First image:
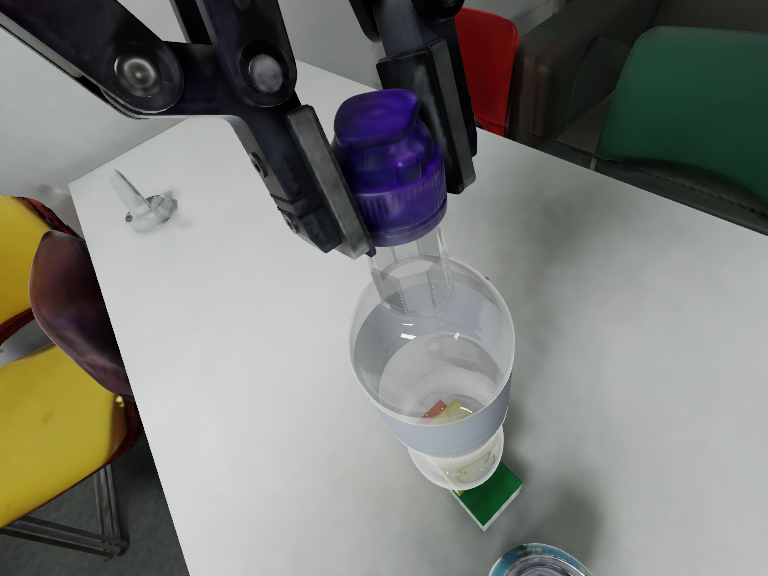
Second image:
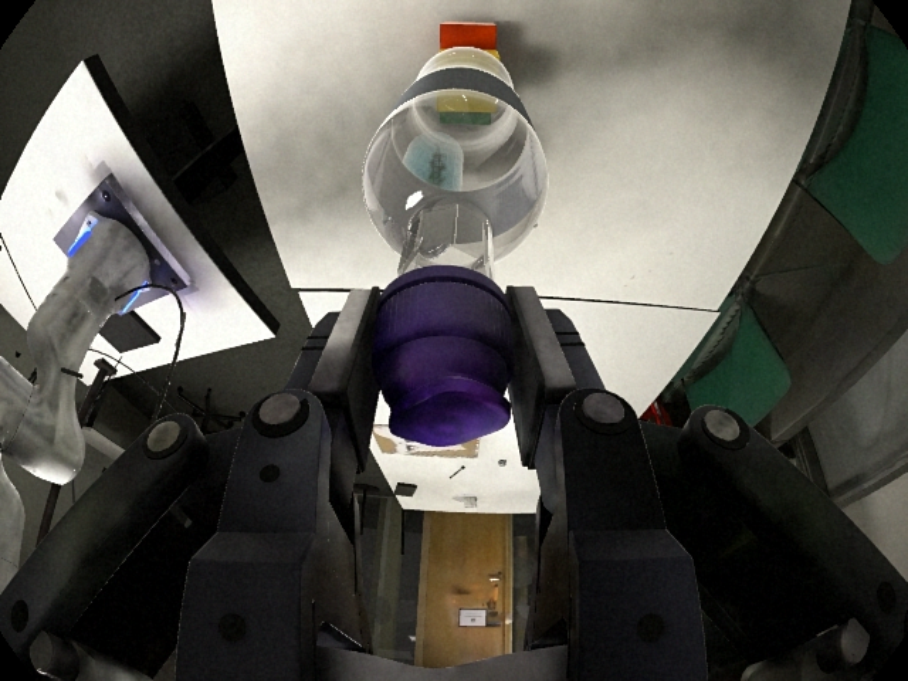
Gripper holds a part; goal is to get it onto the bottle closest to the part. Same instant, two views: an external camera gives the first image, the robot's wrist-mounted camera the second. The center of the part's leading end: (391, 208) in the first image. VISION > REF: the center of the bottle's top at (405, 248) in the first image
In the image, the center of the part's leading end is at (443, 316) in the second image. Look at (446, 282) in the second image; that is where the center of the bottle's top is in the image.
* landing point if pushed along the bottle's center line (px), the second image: (446, 275)
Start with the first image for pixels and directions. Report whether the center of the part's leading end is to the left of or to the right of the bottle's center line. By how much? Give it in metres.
left, 0.0013 m
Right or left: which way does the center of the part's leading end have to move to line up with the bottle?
right
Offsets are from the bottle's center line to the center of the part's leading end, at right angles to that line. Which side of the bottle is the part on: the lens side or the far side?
the far side
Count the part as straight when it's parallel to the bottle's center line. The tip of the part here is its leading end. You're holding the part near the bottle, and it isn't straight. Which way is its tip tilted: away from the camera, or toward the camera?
toward
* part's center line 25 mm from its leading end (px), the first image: (374, 125)
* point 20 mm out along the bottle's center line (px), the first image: (393, 199)
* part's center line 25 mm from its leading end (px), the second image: (444, 410)
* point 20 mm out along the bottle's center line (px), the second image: (441, 340)
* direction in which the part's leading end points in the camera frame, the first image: [0.17, 0.64, 0.75]
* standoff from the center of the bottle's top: 0.0149 m
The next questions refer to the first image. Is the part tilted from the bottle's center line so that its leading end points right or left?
left
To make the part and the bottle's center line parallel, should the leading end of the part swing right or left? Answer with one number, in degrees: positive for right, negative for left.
3
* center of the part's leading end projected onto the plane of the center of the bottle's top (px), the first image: (400, 243)
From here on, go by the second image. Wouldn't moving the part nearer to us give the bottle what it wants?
No
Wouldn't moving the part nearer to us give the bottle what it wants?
No
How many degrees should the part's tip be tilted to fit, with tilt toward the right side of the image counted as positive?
4°
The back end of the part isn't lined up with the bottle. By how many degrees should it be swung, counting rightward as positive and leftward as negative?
-4°
